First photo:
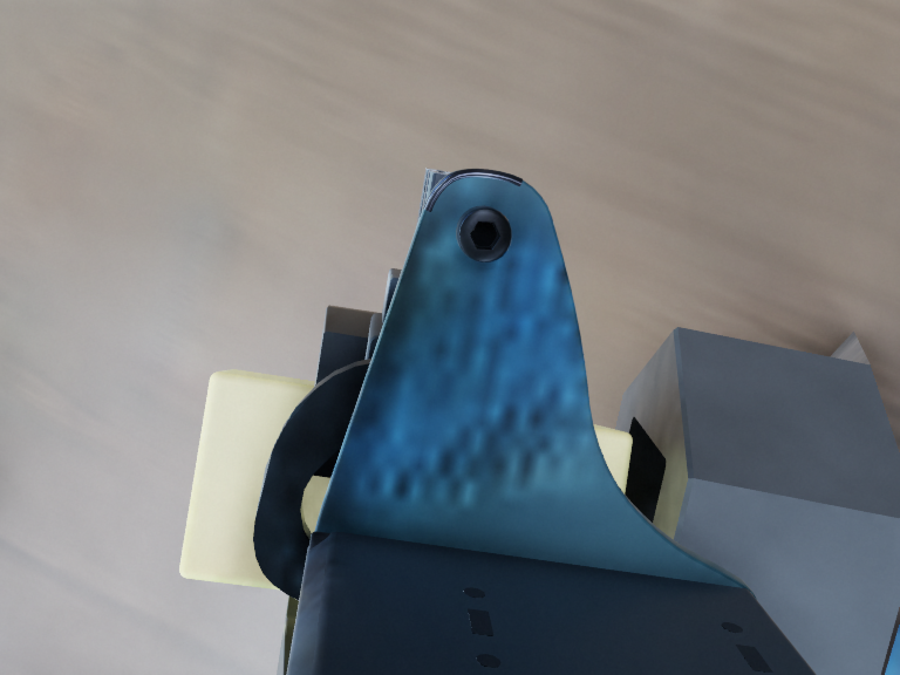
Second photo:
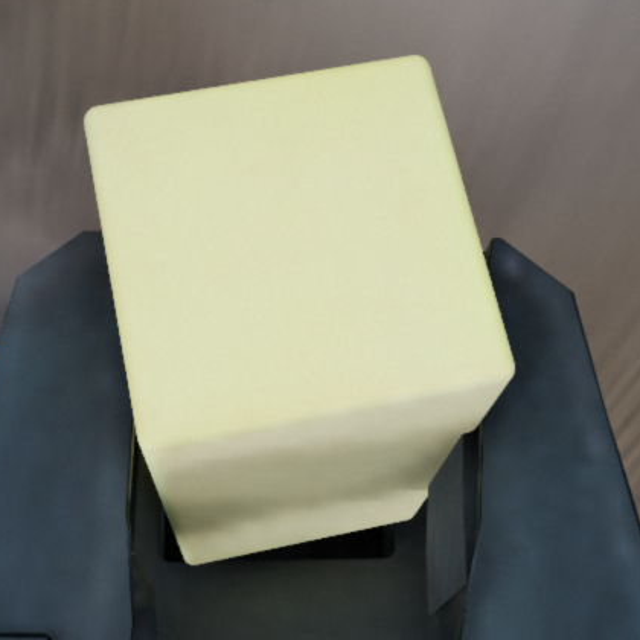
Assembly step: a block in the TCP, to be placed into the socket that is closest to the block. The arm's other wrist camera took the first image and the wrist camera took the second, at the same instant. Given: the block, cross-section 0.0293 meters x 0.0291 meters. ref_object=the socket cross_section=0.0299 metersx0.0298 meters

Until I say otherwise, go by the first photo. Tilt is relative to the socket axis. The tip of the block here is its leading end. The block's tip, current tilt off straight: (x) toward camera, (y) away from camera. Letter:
y

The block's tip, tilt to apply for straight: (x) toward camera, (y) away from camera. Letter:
x

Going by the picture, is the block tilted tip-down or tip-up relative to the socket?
tip-up
